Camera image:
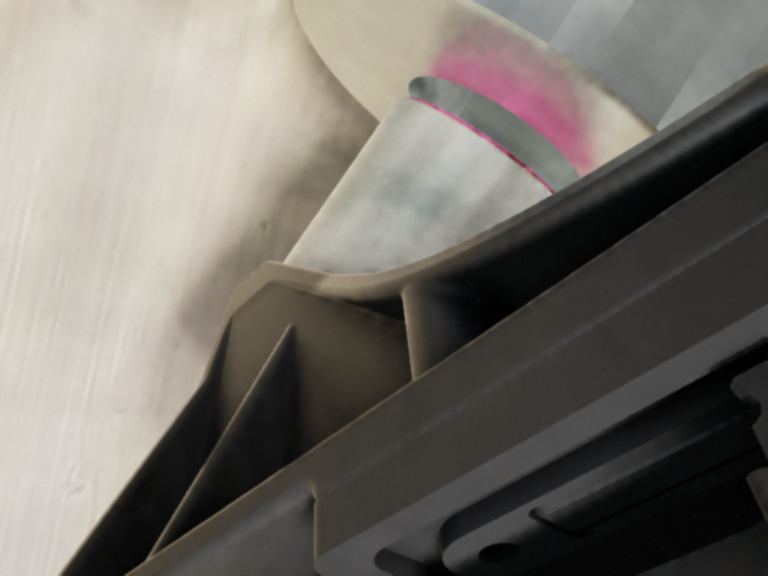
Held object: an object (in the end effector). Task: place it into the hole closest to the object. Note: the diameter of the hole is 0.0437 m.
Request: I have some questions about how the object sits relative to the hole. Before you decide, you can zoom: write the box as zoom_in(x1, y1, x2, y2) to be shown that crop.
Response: zoom_in(270, 0, 660, 390)
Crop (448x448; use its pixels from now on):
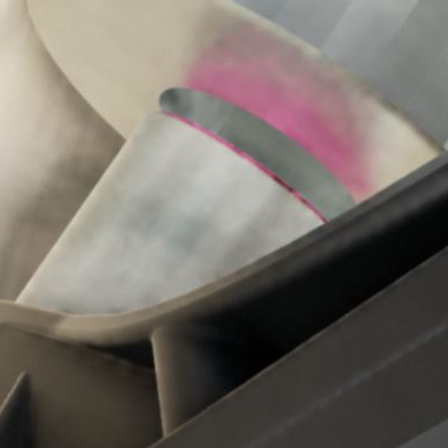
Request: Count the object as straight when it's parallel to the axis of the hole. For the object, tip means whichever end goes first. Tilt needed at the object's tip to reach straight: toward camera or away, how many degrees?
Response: Away, 6°
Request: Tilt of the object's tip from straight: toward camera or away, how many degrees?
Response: Toward, 6°
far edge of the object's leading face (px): [236, 194]
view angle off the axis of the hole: 73 deg
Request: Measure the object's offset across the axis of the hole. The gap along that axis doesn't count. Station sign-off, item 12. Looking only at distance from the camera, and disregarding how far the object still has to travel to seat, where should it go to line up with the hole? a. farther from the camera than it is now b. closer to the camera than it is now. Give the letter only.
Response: a
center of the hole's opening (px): [256, 164]
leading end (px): [246, 179]
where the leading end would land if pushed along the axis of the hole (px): [259, 158]
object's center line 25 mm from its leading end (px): [166, 292]
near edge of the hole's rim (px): [279, 130]
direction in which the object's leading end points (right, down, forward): [0.58, -0.81, -0.06]
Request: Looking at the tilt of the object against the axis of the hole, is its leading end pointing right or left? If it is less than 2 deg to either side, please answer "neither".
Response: neither
